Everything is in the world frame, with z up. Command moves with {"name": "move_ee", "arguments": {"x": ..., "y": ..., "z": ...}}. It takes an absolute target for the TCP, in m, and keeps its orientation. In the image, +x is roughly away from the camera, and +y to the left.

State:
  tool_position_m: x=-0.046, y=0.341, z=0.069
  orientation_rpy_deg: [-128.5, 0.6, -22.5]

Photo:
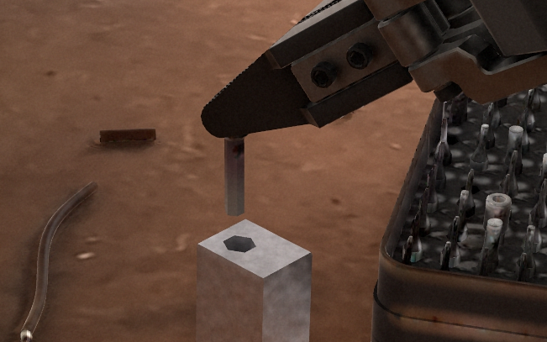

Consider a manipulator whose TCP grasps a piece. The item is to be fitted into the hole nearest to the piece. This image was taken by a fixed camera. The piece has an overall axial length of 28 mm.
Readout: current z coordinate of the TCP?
0.069
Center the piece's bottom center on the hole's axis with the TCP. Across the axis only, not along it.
{"name": "move_ee", "arguments": {"x": -0.047, "y": 0.340, "z": 0.069}}
